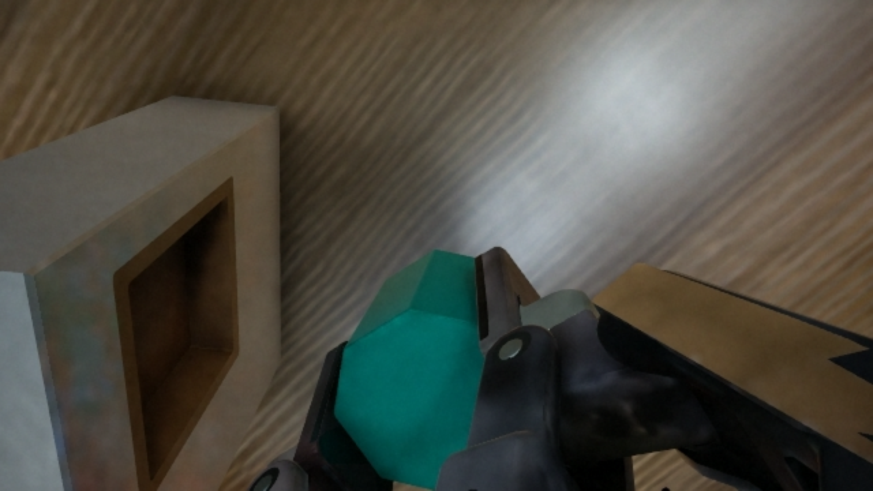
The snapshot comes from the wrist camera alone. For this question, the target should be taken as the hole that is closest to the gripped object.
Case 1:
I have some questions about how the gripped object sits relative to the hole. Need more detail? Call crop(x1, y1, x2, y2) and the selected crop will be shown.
crop(100, 11, 580, 491)
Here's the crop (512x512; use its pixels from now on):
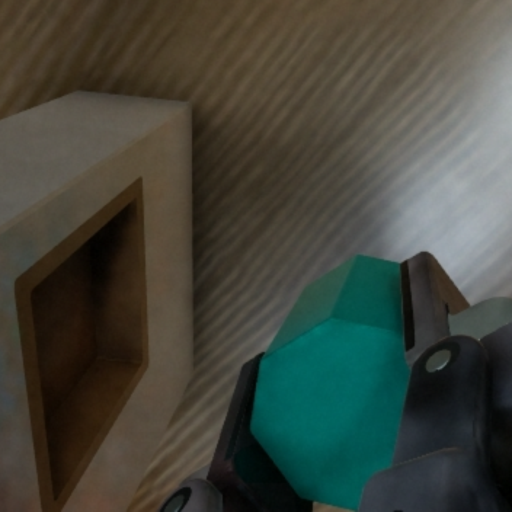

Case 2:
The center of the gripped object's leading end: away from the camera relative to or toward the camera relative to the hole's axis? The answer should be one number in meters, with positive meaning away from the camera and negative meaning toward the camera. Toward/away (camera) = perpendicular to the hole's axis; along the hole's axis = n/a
0.0153

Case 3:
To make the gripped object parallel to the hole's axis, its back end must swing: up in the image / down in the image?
Up

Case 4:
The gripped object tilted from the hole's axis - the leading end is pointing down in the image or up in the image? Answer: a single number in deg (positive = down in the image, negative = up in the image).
-6.8

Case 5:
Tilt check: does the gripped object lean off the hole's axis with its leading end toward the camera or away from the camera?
Away

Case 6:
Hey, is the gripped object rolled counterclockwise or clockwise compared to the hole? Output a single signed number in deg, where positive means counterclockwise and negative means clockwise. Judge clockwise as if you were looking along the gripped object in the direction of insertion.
-6.2
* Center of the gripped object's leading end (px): (279, 352)
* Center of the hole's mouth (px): (99, 334)
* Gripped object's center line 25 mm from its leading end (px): (395, 378)
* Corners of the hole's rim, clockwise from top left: (29, 291), (136, 196), (143, 361), (54, 503)
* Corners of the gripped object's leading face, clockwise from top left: (305, 280), (293, 351), (246, 442), (260, 353)
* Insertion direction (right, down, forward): [-0.99, -0.10, 0.00]
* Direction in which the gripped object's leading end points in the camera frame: [-0.98, -0.21, 0.06]
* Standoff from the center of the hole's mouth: 0.0322 m
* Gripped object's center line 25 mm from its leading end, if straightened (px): (397, 364)
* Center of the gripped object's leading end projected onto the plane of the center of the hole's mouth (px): (126, 336)
